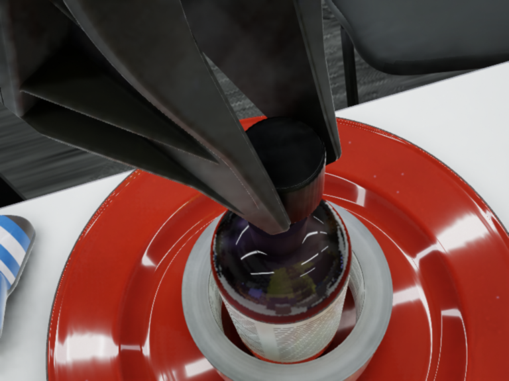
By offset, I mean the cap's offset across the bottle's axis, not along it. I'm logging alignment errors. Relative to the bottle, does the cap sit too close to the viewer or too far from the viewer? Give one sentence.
It sits too close to the viewer.
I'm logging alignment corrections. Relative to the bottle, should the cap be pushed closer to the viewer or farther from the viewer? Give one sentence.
It should be pushed farther from the viewer.
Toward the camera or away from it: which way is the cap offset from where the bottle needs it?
Toward
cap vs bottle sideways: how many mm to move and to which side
2 mm, left
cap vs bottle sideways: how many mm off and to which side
2 mm, right
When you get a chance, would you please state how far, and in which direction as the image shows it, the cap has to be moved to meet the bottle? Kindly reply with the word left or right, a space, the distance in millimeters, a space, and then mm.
left 2 mm
